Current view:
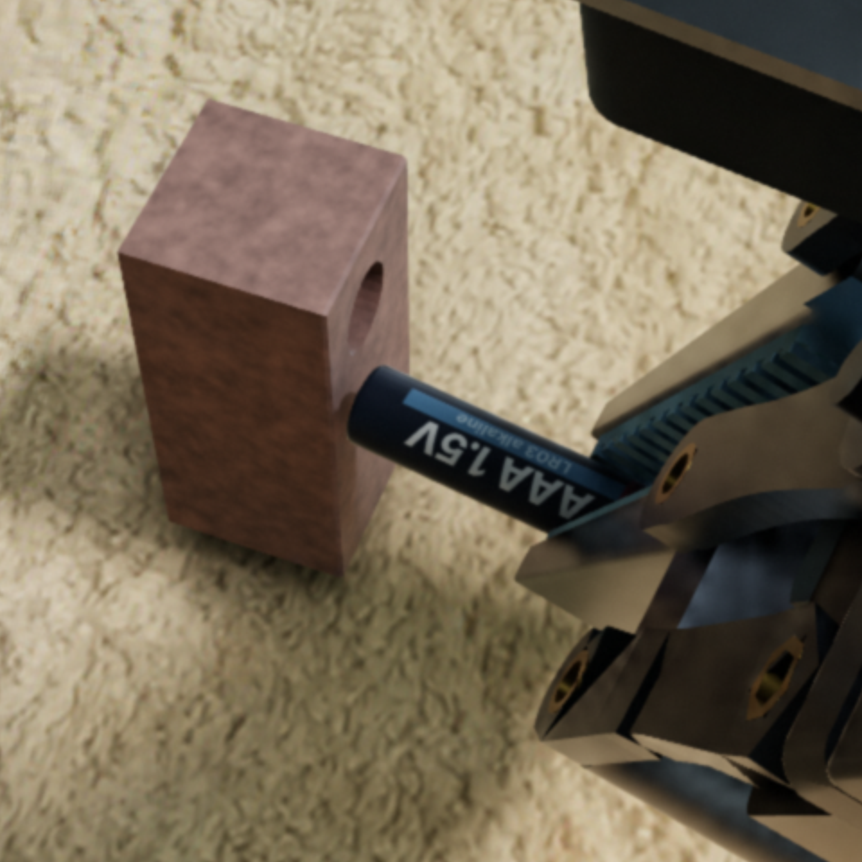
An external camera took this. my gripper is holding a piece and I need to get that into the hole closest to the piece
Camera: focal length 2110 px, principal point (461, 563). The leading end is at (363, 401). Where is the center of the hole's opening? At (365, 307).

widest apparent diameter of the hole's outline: 96 px
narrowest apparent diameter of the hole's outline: 24 px
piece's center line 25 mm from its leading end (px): (548, 486)
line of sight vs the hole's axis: 76°
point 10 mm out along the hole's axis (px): (443, 331)
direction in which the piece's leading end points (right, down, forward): [-0.88, -0.42, 0.20]
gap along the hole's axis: 2.9 mm
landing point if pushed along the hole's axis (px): (341, 394)
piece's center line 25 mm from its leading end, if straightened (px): (559, 463)
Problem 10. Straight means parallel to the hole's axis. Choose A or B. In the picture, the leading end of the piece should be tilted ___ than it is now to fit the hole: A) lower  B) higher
A
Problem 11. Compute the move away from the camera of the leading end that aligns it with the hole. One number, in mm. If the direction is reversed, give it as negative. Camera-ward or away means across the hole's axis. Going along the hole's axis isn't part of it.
-0.9
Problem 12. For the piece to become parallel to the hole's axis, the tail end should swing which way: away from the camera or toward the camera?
away
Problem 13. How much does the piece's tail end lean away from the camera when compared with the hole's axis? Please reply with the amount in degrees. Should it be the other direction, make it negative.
-3
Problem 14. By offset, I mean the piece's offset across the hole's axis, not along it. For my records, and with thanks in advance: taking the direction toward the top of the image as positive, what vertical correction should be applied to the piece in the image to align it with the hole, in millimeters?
+10.8 mm
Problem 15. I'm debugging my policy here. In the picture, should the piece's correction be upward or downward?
Upward
